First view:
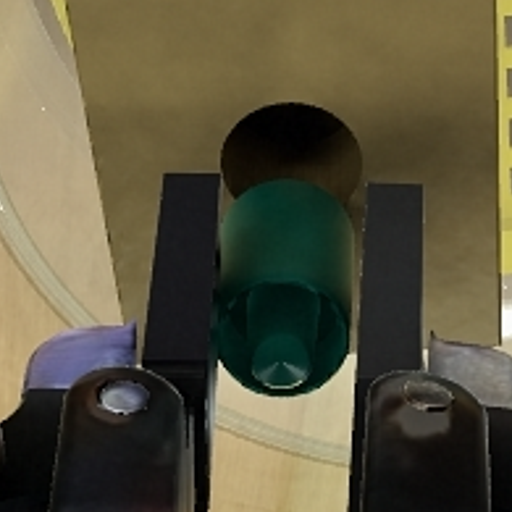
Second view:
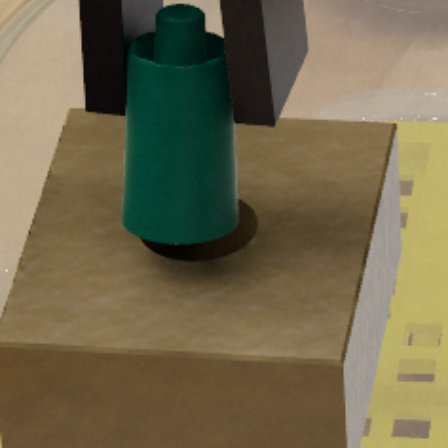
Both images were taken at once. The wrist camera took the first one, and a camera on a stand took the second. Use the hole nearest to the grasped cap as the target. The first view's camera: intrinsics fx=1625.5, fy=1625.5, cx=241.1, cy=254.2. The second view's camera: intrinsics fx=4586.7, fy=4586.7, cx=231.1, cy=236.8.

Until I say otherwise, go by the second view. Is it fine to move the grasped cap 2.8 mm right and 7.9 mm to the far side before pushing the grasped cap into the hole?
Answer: Not yet. Swing the grasped cap's rear end 3.8° left and 11.1° to the near side, pivoting on its leading end. Then make that move, and guide it straight in.
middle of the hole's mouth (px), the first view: (291, 164)
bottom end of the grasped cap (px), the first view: (286, 242)
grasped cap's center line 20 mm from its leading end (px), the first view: (283, 303)
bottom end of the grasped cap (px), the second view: (180, 220)
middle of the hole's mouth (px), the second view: (197, 225)
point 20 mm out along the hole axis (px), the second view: (191, 124)
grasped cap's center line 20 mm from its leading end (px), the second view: (180, 105)
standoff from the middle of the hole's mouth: 6.9 mm
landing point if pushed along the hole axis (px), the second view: (182, 255)
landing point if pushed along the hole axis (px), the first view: (287, 214)

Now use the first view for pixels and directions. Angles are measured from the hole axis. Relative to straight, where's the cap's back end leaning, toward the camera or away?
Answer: It's leaning toward the camera.

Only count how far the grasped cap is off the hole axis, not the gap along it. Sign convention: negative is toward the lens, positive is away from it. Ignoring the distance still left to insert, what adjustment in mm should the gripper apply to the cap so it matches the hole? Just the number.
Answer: -8.4

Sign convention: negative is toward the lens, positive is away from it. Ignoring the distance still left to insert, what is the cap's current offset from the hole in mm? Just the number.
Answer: 8.4
